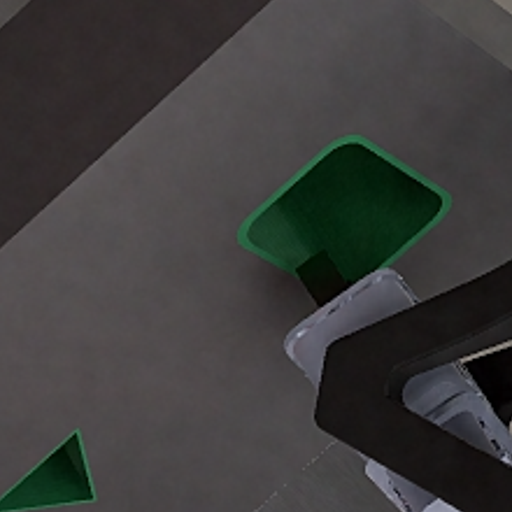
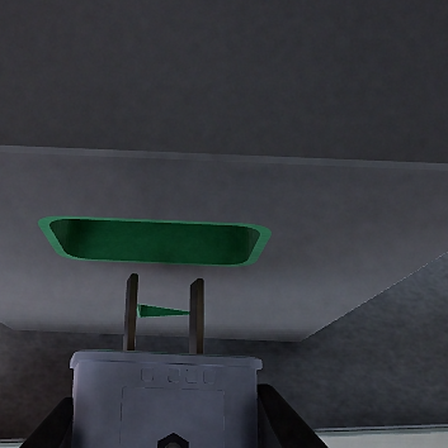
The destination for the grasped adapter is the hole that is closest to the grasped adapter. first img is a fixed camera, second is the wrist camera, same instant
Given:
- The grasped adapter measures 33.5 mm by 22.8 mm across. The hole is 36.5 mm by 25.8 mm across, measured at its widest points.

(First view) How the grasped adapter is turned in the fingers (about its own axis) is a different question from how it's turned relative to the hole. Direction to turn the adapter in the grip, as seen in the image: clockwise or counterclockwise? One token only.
counterclockwise
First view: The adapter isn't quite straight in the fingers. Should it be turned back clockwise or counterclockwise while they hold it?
It should be turned back counterclockwise, 11.7 degrees.
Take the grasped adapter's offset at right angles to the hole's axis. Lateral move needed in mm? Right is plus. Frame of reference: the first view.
8.8 mm
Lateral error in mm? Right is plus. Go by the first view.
-8.8 mm
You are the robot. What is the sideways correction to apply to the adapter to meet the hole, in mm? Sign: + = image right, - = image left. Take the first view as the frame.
+8.8 mm
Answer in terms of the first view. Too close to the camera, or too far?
Too far.
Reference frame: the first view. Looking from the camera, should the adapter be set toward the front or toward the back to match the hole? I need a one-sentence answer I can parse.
It should be set toward the front.
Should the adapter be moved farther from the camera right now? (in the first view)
No
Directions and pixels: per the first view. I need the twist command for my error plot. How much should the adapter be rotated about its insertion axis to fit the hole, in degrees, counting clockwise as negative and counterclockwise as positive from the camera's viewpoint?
11.5°
